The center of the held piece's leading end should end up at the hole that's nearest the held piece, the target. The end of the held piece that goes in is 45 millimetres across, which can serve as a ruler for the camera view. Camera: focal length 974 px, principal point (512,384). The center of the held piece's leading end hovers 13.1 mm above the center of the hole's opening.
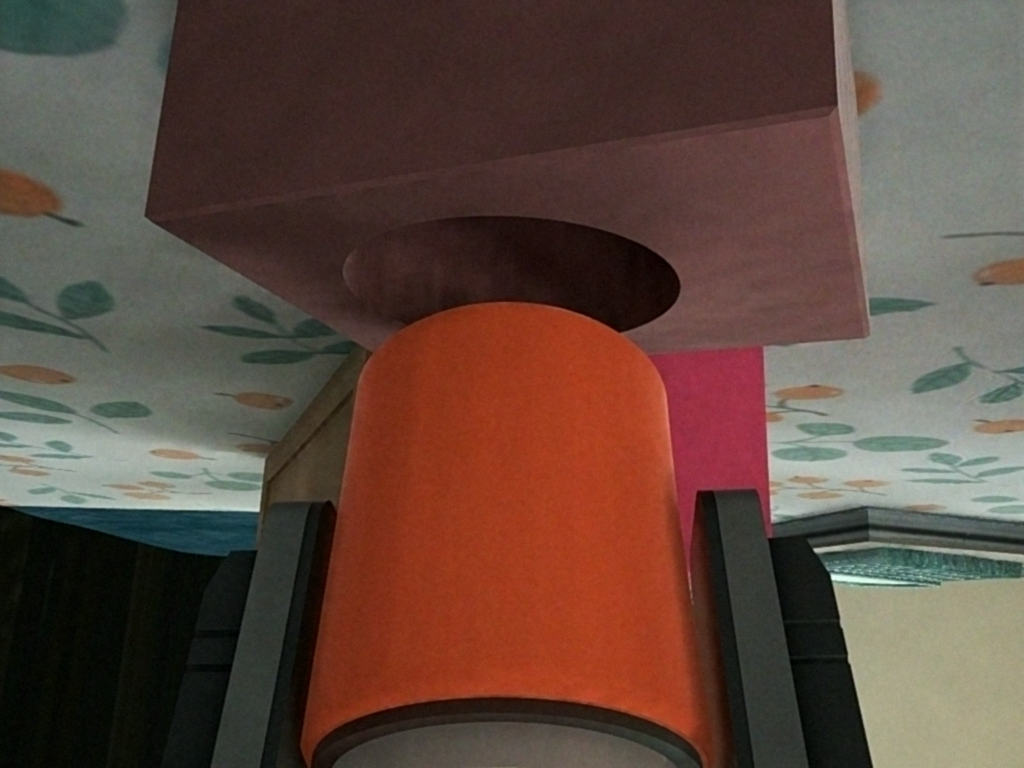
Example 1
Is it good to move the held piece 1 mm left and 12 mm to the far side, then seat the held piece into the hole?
No. That move goes the wrong way. Swing the held piece's tail end 23° to the far side, pivoting on its leading end. Shift the held piece 1 mm left and 12 mm to the near side. Then push it straight in.
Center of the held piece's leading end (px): (512,405)
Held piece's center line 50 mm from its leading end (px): (503,764)
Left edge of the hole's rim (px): (342,282)
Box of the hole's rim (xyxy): [343, 215, 680, 343]
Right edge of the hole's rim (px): (683,297)
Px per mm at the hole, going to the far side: 2.7
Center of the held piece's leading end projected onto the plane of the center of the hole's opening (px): (516,319)
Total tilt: 23°
